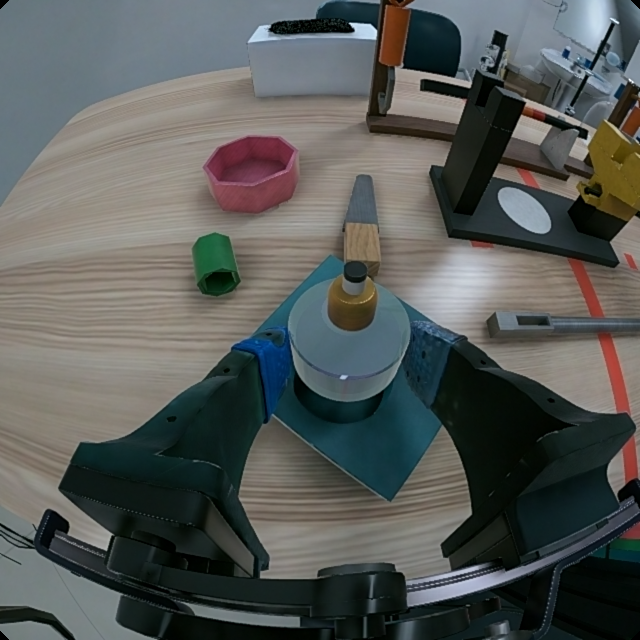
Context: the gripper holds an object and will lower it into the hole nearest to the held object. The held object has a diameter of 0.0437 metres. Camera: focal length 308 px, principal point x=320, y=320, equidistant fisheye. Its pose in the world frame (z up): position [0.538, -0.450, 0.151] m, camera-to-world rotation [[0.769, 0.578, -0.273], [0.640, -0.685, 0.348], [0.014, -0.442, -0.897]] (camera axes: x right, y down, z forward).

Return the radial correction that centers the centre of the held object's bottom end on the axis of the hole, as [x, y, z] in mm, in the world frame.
[2.8, -4.8, 0.0]
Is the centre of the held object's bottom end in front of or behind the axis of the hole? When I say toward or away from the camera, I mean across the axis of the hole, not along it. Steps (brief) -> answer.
Bottom at x=346, y=352, hole at x=342, y=371
Gap along the axis ≈ 9.6 mm
Pushed straight in, it lands at x=344, y=359
Its miss has a component of 11.9 px away from the viewer
Scale that way ≈ 2.17 px/mm
Offset = 11.9 / 2.17 = 5.5 mm
So: Behind
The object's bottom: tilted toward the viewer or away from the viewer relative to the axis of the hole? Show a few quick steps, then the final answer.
If it were straight, the object would be seen about 21° from end-on
It's seen about 30° from end-on
Its top leans 30 - 21 = 9° away from the viewer, so its bottom points toward the viewer
So: Toward
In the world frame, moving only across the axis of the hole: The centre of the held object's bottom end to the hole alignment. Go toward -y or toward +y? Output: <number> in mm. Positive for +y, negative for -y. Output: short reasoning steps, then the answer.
Move to the right ≈ 0.7 mm, along [0.92, 0.39, 0.00]
Move away from the viewer ≈ -5.5 mm, along [-0.39, 0.92, 0.00]
y: 0.7 × 0.39 + -5.5 × 0.92 = -4.8 mm
So: -4.8
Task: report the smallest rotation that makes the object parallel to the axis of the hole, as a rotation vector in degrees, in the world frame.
[6, 7, 0]
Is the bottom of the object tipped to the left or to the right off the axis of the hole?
Right
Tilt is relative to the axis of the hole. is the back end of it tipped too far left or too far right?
left
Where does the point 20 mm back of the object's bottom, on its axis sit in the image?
x=349, y=324
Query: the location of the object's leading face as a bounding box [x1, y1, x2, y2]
[293, 310, 399, 402]
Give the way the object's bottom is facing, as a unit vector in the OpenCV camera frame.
[0.01, 0.58, 0.81]
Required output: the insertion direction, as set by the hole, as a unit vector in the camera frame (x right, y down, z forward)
[-0.01, 0.44, 0.90]
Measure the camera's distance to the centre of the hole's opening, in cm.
13.4 cm
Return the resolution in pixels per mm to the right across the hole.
2.3
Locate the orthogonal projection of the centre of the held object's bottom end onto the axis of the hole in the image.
x=344, y=364
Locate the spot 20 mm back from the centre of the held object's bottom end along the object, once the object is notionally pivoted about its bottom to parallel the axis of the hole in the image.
x=351, y=332
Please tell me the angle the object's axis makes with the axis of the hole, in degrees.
10 degrees
